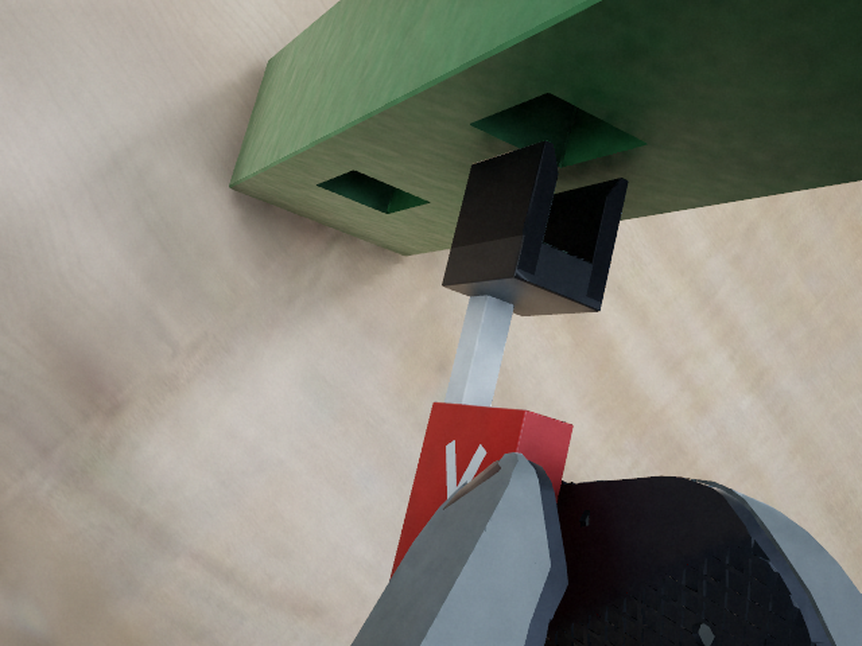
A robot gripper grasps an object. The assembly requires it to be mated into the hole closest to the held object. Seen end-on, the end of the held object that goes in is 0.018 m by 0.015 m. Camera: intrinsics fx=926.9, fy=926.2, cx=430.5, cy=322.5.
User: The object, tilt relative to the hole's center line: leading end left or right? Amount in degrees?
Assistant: Left, 1 degree
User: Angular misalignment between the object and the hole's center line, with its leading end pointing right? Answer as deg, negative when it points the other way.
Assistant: -1
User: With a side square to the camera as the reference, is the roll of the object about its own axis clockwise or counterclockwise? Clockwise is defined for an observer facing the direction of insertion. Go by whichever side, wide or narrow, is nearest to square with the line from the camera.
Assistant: Clockwise
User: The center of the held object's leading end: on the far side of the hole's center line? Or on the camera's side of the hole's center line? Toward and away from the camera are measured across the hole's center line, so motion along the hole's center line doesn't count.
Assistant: Far side
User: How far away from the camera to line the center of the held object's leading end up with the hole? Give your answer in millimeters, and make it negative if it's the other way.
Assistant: -9
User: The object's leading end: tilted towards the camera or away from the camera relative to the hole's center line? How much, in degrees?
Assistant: Away, 1 degree
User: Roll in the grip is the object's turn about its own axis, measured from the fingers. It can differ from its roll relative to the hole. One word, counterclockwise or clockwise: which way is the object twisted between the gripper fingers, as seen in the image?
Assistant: clockwise
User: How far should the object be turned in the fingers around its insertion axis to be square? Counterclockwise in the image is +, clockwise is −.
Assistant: 3°
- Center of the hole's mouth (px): (555, 133)
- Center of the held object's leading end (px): (548, 171)
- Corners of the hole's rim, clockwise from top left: (468, 124), (548, 92), (648, 144), (560, 168)
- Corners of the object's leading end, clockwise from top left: (470, 163), (545, 138), (630, 180), (550, 199)
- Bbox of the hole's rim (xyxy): [468, 92, 648, 168]
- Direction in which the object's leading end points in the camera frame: [0.24, -0.96, 0.17]
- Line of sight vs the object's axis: 70 degrees
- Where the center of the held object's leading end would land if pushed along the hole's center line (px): (551, 158)
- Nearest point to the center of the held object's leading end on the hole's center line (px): (551, 148)
